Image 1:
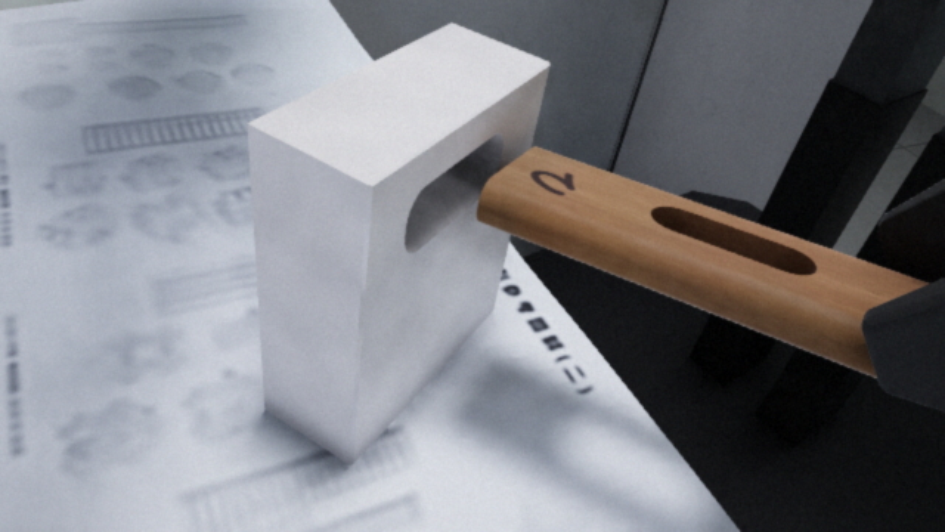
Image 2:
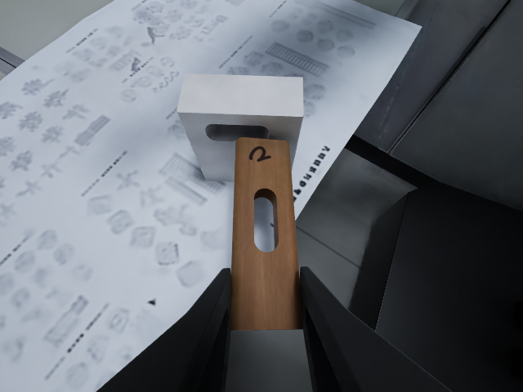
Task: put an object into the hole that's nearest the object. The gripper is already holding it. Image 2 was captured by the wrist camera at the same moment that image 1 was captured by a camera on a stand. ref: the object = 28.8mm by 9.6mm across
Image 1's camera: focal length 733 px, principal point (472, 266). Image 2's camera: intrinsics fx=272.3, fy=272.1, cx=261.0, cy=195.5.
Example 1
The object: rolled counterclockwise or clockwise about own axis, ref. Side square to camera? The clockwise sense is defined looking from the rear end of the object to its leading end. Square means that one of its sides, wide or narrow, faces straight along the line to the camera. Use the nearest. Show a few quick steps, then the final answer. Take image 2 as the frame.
Across its leading end, its midline runs from (235, 142) to (288, 146)
Square to the camera, that would run from (235, 145) to (289, 143)
So it's rolled about 9° clockwise
=> Clockwise
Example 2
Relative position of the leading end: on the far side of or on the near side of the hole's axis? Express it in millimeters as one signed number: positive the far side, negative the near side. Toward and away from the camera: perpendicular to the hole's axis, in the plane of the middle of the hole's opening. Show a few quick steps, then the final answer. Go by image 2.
Image 2: leading end at (262, 144), hole at (237, 133)
Image 1: leading end at (509, 182), hole at (457, 191)
Let g be the gap along the axis, d the offset away from image 2's camera, and s the offset to the right in image 2
s ≈ 13.7 mm
In image 2 it looks 4.0 mm out along the axis: 0.81 g + 0.59 d - 0.03 s = 4.0
In image 1 it looks -6.3 mm across the axis (down is positive): 0.83 d - 0.55 s = -6.3
Solving: g = 4.4 mm, d = 1.5 mm
=> 1.5
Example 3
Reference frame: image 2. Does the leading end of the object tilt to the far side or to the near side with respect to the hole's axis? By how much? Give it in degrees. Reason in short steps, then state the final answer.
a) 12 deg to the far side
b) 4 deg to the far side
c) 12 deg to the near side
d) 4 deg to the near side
Leading end at (262, 144)
50 mm back along its center line: (264, 233)
If it were straight, that would be at (258, 235)
The difference has a component of 1.9 px to the near side
At about 0.61 px/mm, that's 1.9 / 0.61 = 3.1 mm
Its rear end leans asin(3.1 / 50) = 4° that way, so its leading end points to the far side
=> b
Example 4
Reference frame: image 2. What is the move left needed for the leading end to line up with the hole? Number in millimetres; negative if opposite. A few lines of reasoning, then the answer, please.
Leading end at (262, 144), hole at (237, 133)
Gap along the axis ≈ 4.4 mm
Pushed straight in, it lands at (262, 137)
Its miss has a component of 25.6 px right
Scale that way ≈ 1.87 px/mm
Offset = 25.6 / 1.87 = 13.7 mm
=> 13.7
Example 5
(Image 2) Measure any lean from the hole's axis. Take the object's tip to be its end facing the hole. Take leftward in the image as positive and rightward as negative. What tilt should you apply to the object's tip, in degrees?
-3°
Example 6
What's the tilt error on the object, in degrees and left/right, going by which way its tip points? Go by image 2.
3° left
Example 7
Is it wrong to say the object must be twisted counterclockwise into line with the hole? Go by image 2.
No
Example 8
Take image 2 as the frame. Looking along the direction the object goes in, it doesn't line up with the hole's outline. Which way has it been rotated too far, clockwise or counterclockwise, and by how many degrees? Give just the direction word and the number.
clockwise 8
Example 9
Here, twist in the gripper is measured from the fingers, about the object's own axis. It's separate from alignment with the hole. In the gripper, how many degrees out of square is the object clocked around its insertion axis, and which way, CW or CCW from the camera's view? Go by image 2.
9° CW
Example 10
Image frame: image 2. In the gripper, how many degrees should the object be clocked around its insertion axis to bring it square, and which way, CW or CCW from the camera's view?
9° CCW
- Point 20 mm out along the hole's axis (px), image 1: (548, 235)
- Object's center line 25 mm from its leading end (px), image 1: (623, 224)
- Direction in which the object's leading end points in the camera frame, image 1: [-0.88, -0.37, 0.31]
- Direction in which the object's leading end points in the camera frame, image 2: [-0.02, -0.89, 0.45]
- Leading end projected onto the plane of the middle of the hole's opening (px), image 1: (490, 173)
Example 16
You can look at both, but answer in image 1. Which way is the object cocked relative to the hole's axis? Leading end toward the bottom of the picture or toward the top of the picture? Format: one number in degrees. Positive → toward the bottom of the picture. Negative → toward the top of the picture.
5
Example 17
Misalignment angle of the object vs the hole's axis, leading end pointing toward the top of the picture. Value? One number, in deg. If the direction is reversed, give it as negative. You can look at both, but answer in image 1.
-5
